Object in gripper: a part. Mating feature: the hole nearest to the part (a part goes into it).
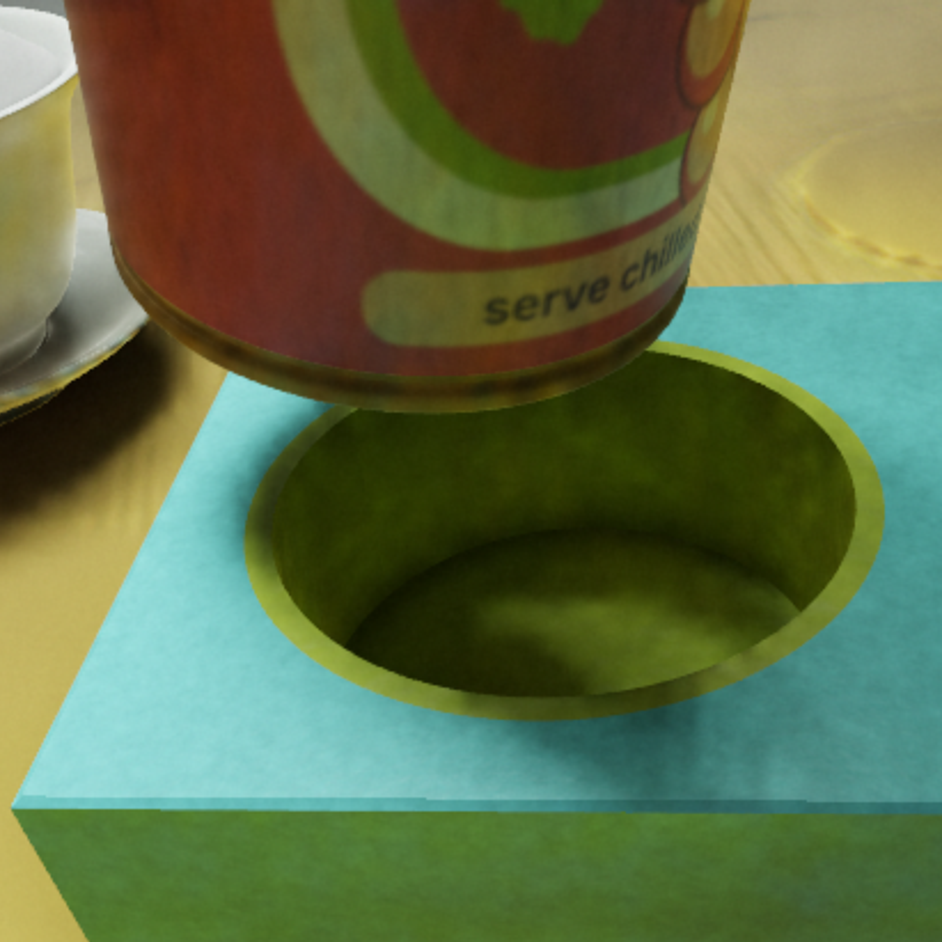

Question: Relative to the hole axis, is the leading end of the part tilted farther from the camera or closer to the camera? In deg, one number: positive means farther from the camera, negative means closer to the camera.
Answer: 8

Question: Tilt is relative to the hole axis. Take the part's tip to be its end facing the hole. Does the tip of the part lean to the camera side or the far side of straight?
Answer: It leans to the far side, by 8°.

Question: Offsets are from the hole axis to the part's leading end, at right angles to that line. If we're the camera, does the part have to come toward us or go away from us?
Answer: toward us

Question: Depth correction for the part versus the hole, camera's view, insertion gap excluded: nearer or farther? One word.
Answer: nearer

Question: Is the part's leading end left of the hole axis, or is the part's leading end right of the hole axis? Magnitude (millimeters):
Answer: Left, 14.3 mm

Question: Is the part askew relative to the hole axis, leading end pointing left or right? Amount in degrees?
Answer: Left, 9°
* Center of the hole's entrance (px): [561, 492]
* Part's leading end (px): [409, 236]
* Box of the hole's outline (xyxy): [271, 346, 855, 697]
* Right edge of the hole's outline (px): [845, 460]
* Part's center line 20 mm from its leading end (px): [412, 61]
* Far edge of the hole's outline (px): [536, 349]
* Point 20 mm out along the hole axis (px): [550, 341]
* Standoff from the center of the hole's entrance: 25.3 mm
